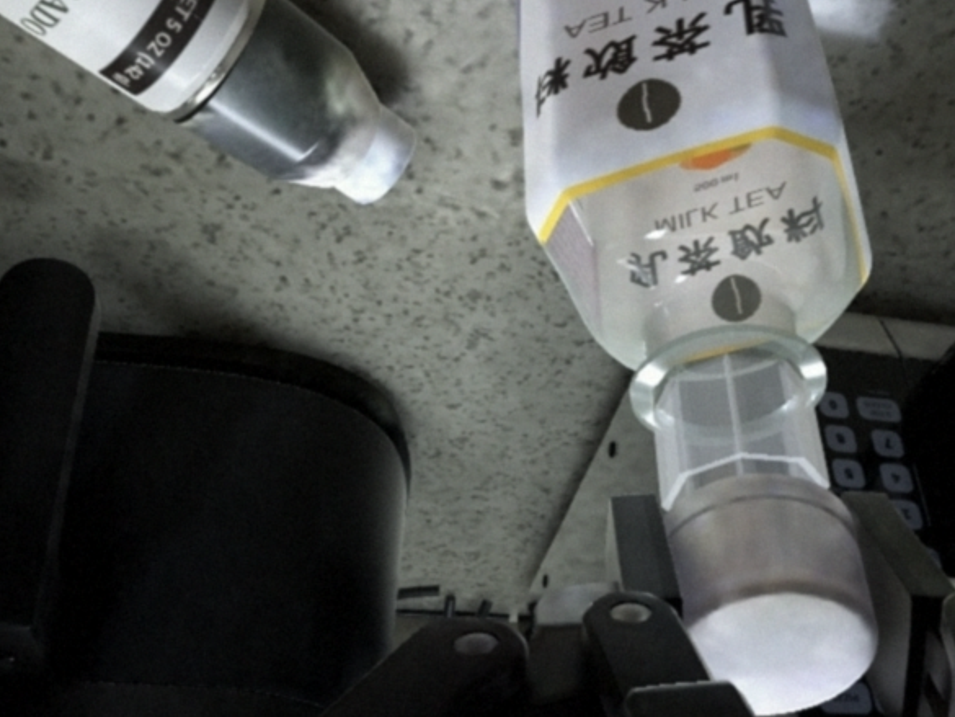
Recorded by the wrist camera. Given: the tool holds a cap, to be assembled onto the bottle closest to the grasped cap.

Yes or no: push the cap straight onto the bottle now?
No. Tilt the cap's back end 13 deg to the far side, pivoting on its leading end. Shift the cap 3 mm to the near side. Then slide it straight on.
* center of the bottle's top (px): [744, 496]
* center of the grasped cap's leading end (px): [752, 541]
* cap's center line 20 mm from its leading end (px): [770, 648]
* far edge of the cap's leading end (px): [761, 602]
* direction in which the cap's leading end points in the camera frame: [-0.03, -0.67, 0.74]
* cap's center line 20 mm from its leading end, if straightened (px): [771, 662]
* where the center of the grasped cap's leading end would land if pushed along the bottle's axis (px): [747, 506]
